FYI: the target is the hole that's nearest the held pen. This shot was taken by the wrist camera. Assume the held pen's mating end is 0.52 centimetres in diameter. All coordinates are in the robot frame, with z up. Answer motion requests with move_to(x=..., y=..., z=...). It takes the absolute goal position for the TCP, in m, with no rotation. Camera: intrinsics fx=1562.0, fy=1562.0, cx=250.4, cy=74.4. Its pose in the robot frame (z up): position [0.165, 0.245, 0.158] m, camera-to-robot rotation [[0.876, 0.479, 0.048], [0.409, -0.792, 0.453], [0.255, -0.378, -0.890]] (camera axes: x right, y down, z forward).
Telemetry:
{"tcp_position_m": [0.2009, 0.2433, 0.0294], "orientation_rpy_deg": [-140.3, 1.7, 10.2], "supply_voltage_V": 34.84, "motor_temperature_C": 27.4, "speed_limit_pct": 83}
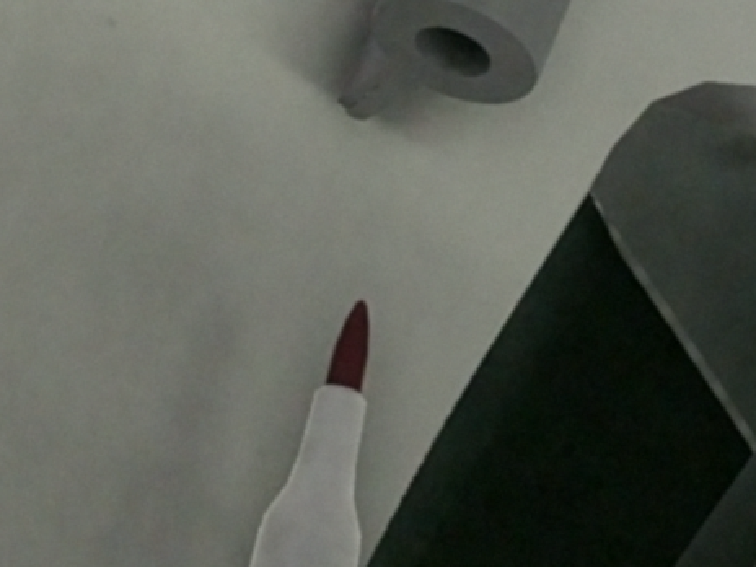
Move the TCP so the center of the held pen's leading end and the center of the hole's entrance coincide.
move_to(x=0.1993, y=0.2718, z=0.0288)
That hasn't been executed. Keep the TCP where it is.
move_to(x=0.2009, y=0.2433, z=0.0294)
